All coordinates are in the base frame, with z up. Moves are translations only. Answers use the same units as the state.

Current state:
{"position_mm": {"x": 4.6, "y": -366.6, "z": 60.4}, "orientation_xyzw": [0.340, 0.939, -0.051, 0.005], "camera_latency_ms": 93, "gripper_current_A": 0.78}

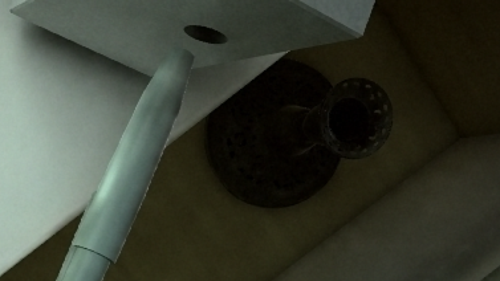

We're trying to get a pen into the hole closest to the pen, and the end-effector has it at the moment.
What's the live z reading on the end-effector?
60.4 mm
